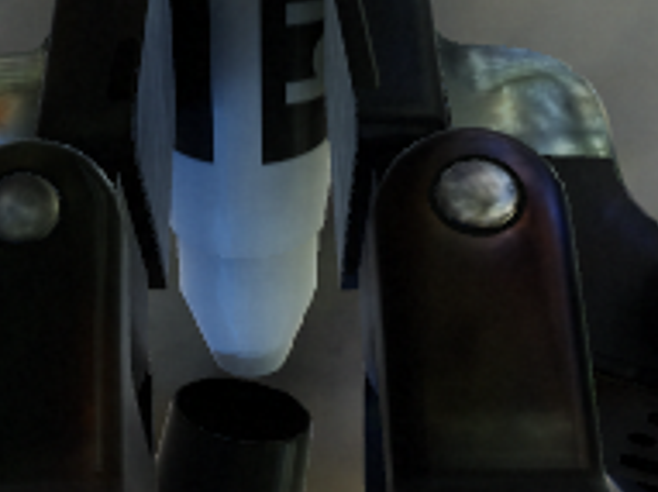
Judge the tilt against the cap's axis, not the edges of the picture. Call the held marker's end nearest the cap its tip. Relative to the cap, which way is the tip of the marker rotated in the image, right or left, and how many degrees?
Right, 9 degrees

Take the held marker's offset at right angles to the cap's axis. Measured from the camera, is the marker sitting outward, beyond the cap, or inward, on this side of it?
Outward

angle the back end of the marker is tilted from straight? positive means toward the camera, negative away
+15°
